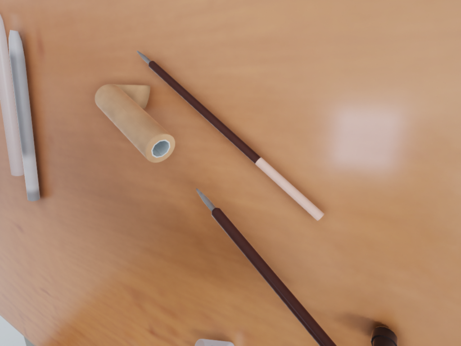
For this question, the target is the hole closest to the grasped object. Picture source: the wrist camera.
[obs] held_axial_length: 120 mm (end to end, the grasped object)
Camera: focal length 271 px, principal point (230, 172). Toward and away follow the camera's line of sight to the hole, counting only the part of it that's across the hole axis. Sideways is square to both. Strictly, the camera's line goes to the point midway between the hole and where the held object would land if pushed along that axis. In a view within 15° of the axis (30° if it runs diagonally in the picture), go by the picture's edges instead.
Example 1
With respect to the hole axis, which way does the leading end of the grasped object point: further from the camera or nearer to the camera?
Nearer
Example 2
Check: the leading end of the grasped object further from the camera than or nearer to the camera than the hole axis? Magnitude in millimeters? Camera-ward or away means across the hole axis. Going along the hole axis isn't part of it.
7.4 mm further
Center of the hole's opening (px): (161, 148)
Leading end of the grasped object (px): (196, 188)
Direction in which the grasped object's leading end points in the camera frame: [-0.64, -0.69, 0.35]
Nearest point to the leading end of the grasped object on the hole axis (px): (190, 178)
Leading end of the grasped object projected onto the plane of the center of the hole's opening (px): (167, 159)
